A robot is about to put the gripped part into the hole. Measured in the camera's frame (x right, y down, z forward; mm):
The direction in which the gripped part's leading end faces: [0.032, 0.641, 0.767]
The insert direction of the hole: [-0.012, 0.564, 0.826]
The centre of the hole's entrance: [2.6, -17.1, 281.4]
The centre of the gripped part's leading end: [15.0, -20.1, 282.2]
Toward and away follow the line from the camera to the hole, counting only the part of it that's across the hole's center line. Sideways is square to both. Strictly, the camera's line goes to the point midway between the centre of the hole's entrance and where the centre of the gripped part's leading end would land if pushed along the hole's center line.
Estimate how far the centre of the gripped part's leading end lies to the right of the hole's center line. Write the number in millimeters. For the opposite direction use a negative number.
+12.2
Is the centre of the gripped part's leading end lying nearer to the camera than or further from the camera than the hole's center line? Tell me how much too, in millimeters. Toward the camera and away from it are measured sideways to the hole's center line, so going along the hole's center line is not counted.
Further, 3.7 mm
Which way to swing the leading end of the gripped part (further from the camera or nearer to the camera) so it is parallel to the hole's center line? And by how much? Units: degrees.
Further, 5.4 deg
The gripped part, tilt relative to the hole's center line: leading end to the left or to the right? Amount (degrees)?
Right, 2.8 deg
